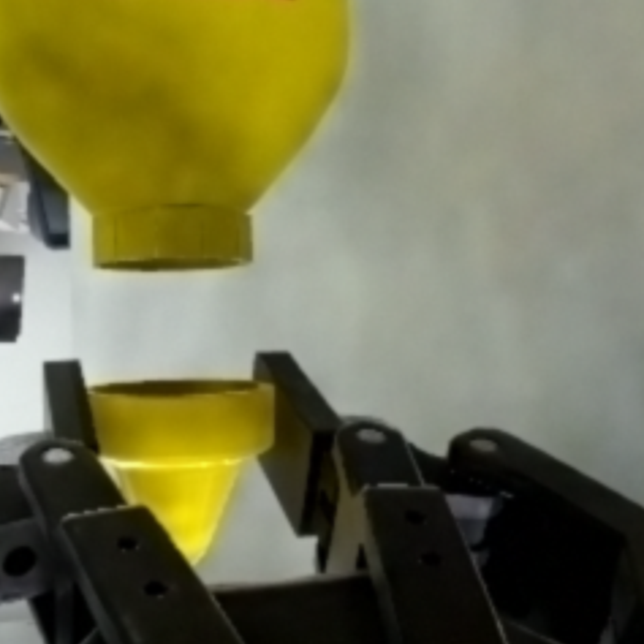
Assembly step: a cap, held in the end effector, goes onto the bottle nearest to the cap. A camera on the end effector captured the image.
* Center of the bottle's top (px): (171, 265)
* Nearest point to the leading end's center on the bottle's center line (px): (174, 385)
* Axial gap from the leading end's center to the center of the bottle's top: 24.0 mm
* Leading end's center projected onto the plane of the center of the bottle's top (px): (172, 262)
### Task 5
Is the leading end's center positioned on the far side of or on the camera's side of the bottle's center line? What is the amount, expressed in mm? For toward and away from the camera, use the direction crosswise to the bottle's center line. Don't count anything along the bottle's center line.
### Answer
Hard to tell from this view: somewhere between 21.0 mm to the camera's side and 4.0 mm to the far side. I'd look again from closer, or from another side.
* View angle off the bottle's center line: 85°
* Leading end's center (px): (175, 387)
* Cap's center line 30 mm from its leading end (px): (176, 538)
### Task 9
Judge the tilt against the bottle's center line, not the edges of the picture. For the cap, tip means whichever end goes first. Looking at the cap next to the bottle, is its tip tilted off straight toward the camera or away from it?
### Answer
Its tip is tilted off toward the camera.
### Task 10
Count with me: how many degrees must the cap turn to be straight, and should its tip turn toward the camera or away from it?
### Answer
2 degrees, away from the camera.
